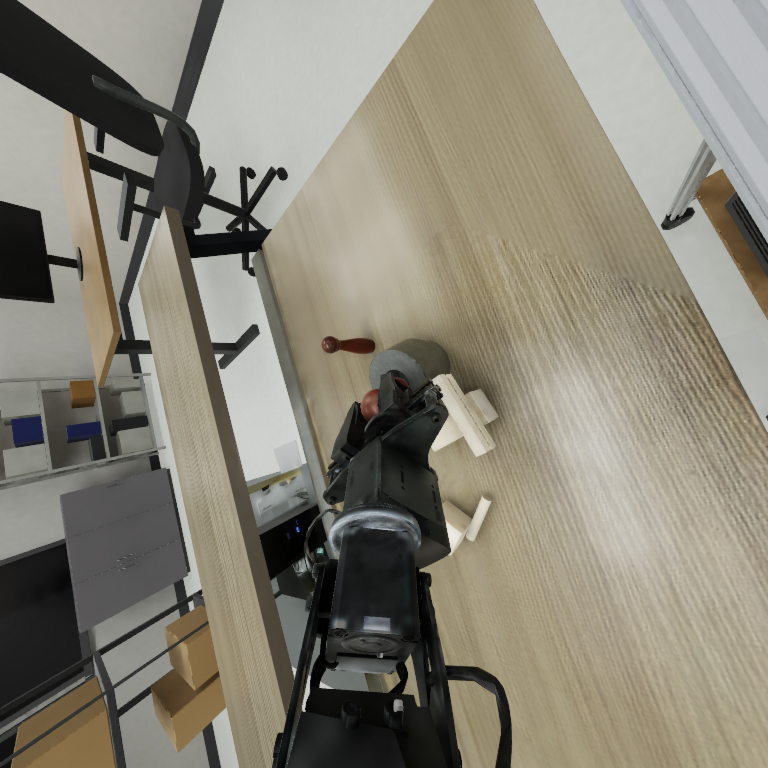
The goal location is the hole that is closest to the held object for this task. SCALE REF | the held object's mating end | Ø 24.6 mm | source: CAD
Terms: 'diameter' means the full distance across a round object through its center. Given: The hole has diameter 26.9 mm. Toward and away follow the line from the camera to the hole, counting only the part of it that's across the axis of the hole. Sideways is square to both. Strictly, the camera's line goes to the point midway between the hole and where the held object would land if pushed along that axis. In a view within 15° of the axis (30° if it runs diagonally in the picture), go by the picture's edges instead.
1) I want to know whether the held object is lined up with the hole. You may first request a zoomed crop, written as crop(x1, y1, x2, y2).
crop(340, 350, 450, 460)
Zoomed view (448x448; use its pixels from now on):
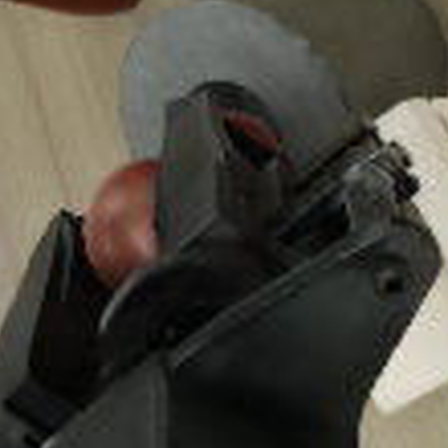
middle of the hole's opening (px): [230, 136]
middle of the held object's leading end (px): [234, 161]
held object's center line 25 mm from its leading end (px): [198, 195]
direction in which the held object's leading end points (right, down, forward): [0.33, -0.25, 0.91]
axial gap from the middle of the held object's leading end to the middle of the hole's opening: 6.9 mm
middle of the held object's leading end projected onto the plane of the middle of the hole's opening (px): [250, 148]
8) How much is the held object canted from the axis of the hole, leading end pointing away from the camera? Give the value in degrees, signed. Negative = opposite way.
18
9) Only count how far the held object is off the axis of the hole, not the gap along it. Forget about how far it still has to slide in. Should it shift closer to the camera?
No
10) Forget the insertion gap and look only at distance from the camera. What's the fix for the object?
Move it away from the camera.
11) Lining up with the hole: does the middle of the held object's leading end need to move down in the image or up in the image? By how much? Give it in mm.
5.0 mm up
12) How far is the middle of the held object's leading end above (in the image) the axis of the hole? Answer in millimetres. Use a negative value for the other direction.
-5.0
